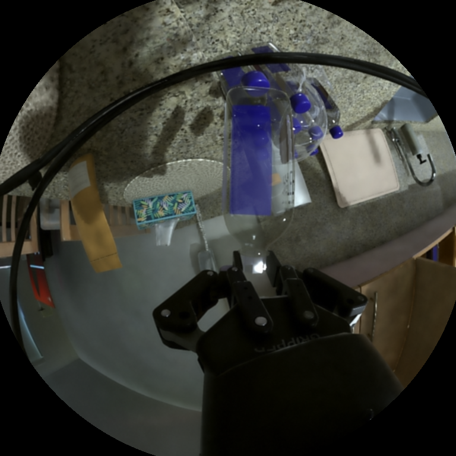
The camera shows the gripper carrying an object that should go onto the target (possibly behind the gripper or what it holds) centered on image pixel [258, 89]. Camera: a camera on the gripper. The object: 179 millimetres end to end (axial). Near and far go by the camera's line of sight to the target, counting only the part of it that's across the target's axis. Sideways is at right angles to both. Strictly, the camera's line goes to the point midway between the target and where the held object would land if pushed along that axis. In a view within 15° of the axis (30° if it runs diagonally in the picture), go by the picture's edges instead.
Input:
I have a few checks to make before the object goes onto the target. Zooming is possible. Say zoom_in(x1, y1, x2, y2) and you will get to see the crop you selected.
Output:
zoom_in(220, 50, 360, 190)
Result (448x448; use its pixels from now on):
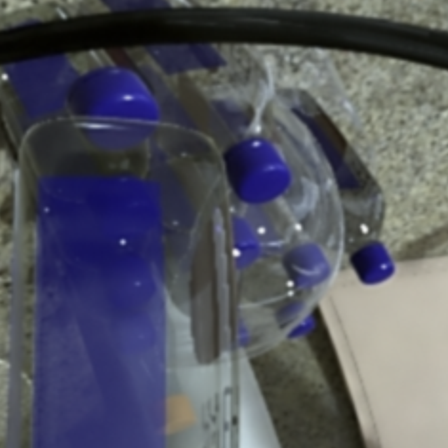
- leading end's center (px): [115, 162]
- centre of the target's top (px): [124, 126]
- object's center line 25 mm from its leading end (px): [117, 222]
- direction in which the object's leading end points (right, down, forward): [0.03, -0.99, -0.15]
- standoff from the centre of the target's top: 20 mm
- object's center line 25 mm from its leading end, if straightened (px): [142, 213]
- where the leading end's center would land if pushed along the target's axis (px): [95, 128]
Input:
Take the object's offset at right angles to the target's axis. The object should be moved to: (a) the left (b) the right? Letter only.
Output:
b
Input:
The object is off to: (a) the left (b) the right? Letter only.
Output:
a
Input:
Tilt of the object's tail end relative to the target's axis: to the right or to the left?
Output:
left
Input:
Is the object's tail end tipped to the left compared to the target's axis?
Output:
yes
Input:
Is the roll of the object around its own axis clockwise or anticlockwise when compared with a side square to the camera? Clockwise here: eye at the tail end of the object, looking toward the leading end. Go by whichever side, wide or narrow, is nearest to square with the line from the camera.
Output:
clockwise
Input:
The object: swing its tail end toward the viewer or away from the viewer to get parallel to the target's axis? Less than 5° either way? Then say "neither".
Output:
neither
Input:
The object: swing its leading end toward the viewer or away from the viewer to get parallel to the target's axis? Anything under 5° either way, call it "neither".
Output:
neither
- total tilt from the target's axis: 20.4°
